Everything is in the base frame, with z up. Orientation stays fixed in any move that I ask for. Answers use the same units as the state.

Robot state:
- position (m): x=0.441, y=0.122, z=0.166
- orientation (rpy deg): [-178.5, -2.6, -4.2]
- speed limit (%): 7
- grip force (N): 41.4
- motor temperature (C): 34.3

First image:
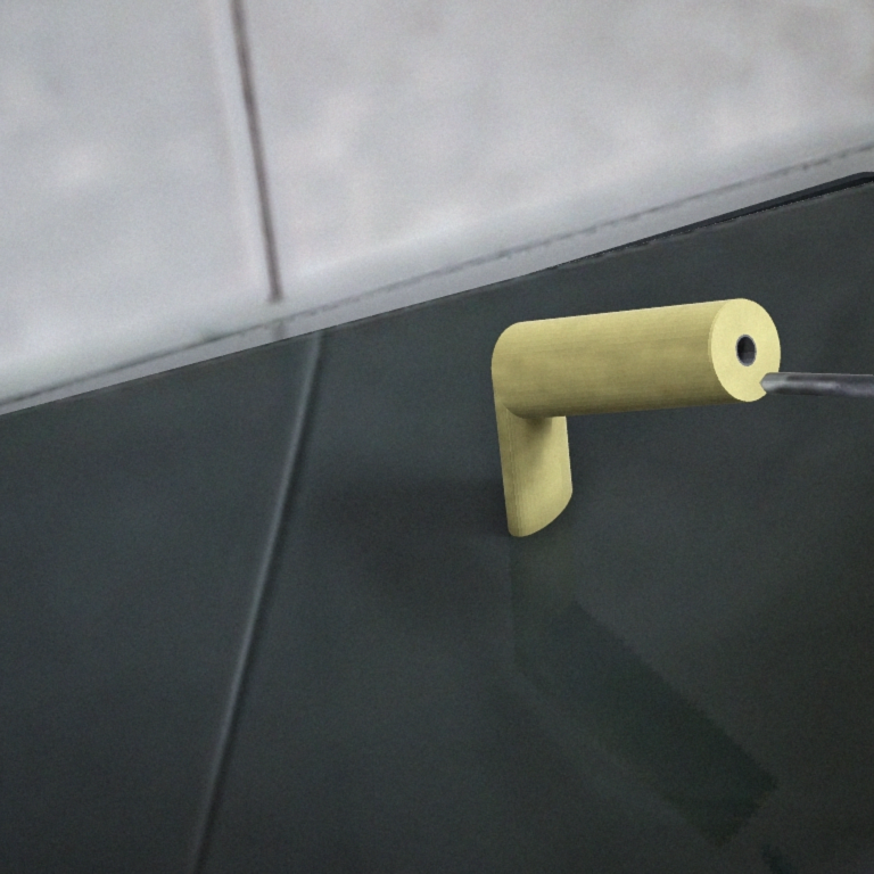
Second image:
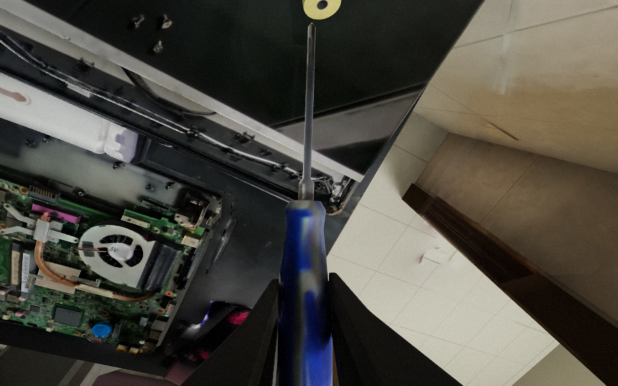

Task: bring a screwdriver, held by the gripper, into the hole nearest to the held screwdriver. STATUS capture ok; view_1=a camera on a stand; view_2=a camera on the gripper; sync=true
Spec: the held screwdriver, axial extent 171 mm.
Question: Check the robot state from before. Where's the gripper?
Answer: x=0.441, y=0.122, z=0.166

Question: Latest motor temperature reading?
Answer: 34.3 C
